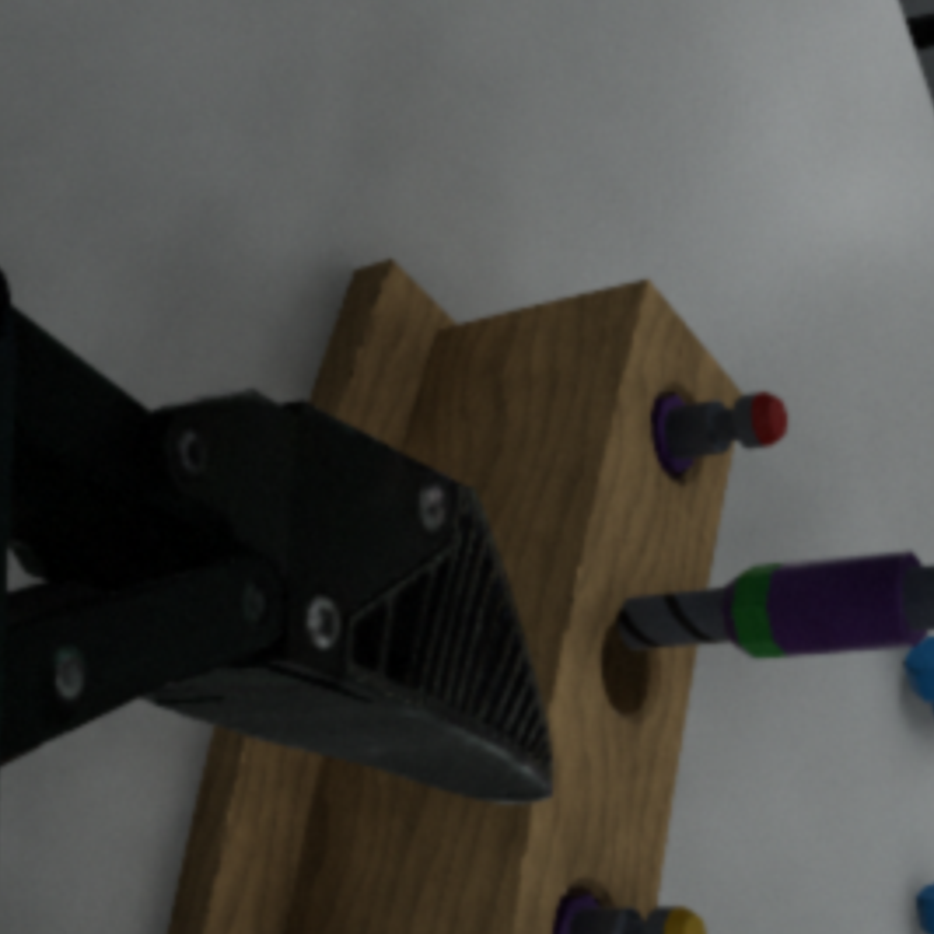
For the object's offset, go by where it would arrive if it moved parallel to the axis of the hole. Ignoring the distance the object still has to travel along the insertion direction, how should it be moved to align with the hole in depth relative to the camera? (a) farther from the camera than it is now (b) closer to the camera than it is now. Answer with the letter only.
a
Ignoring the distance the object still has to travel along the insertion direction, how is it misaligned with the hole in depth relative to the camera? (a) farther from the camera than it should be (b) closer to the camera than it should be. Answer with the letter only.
b
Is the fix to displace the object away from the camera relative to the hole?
Yes
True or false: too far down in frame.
False
